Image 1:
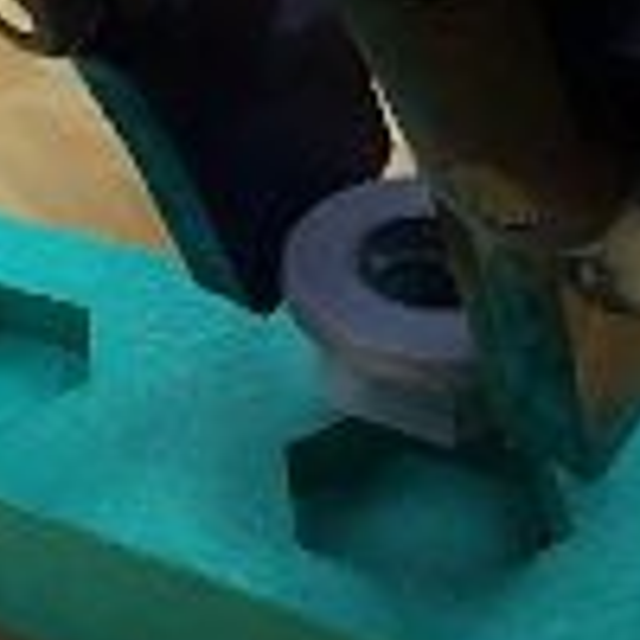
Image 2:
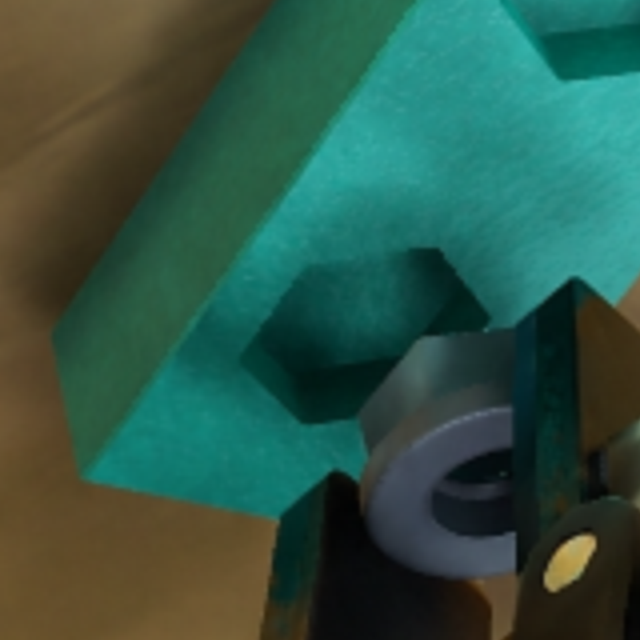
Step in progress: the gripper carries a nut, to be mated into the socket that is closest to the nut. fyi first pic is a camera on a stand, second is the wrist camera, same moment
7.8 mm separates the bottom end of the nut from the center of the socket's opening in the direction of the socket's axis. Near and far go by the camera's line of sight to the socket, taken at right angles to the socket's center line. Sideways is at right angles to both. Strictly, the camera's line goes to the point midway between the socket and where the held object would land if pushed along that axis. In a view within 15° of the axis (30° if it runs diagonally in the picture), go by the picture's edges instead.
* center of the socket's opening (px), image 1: (421, 489)
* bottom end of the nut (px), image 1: (427, 361)
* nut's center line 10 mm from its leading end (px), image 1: (431, 276)
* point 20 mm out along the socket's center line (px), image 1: (419, 308)
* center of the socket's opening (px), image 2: (366, 339)
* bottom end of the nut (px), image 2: (467, 397)
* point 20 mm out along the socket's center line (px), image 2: (423, 498)
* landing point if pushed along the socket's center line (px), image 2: (444, 338)
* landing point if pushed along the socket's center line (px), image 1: (428, 427)

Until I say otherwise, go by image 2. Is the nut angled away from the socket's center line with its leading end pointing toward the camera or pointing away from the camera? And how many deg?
0°

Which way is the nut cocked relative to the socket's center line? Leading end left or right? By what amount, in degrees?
4° right

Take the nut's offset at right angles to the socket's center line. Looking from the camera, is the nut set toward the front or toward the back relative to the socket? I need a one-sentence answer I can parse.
It is set toward the back.
